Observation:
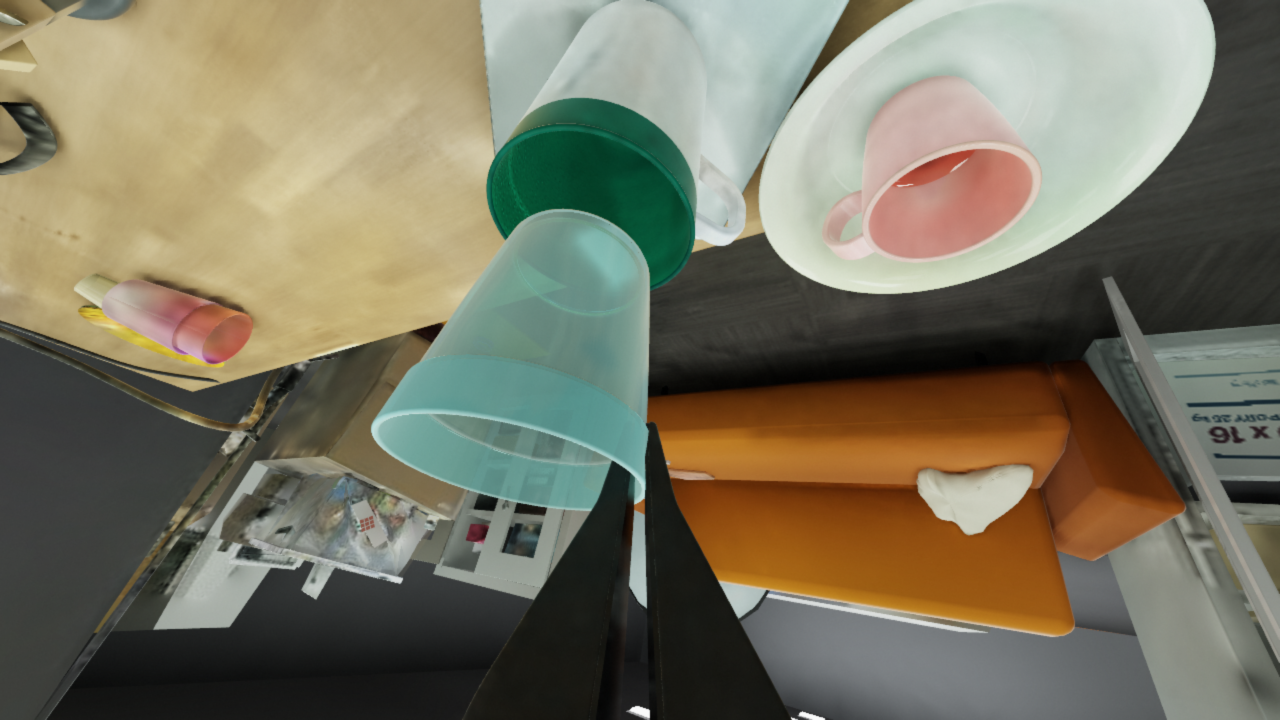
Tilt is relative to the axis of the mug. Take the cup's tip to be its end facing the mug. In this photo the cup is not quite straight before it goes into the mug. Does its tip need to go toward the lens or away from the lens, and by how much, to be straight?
Toward the lens, 4°
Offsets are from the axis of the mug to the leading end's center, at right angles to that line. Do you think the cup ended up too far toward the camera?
No
